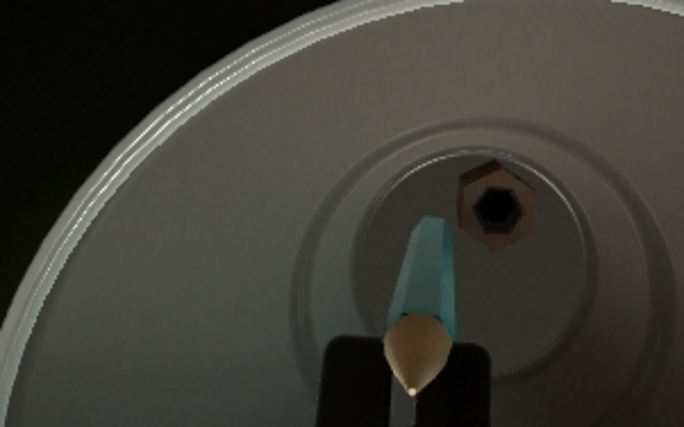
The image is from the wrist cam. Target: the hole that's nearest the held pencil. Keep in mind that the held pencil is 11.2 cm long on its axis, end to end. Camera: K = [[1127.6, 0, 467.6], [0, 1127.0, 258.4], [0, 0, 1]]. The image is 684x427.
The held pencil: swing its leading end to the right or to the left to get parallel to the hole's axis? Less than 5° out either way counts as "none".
none

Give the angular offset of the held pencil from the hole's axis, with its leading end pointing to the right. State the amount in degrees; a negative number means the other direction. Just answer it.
0

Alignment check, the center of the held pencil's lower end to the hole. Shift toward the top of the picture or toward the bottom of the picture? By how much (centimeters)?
up, 0.1 cm

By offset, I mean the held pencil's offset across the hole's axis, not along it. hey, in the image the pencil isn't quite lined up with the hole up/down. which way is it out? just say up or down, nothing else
down

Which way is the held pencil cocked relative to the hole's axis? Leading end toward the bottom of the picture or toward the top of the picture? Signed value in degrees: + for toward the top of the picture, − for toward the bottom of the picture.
1

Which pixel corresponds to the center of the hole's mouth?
(498, 210)

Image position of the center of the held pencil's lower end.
(431, 234)

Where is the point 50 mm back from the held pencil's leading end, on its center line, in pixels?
(430, 286)

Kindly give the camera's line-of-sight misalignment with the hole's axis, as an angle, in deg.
6°

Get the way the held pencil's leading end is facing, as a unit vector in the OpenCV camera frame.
[-0.03, -0.16, 0.99]

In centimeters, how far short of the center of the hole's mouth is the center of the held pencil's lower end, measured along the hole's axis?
Can't tell exactly from nearly end-on: probably 2.9 to 5.3 cm. A look from the side would settle it.

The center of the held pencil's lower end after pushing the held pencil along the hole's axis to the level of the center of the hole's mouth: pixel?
(432, 216)

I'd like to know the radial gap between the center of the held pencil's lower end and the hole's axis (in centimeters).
1.4 cm

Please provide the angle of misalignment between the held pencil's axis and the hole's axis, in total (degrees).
1°
